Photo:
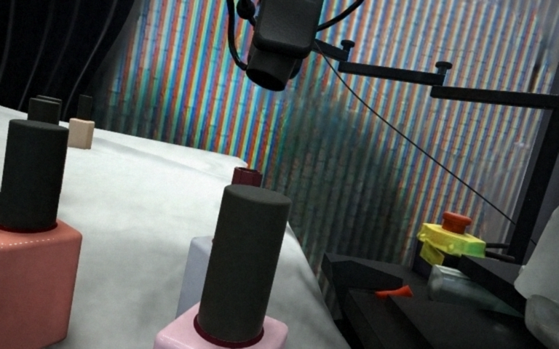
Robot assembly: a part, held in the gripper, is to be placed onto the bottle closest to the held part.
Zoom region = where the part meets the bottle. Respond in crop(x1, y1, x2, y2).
crop(170, 0, 360, 190)
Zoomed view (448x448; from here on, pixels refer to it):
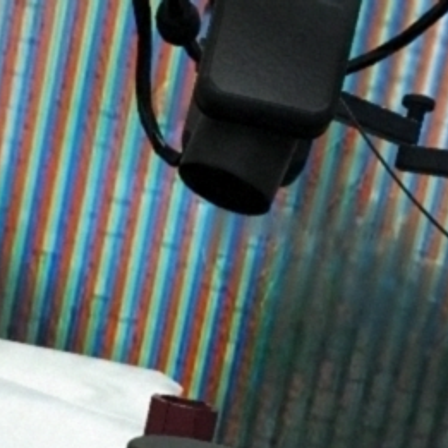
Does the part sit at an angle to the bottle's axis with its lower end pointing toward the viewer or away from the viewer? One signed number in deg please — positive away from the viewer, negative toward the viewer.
-13.8
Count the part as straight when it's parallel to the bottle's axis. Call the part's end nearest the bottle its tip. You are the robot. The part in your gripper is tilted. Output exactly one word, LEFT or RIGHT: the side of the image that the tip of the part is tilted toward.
LEFT
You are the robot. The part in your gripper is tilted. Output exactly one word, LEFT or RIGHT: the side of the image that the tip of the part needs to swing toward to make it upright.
RIGHT
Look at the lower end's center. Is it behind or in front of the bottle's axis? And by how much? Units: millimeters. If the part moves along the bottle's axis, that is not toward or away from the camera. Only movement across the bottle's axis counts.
Unclear from this view: probably between 6 mm in front and 4 mm behind. I'd look again from closer, or from another side.
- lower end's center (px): x=223, y=191
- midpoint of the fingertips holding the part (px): x=254, y=143
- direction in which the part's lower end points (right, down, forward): [-0.37, 0.92, -0.13]
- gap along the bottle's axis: 37 mm
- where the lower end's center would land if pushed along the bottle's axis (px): x=178, y=401
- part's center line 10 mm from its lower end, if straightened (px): x=236, y=131
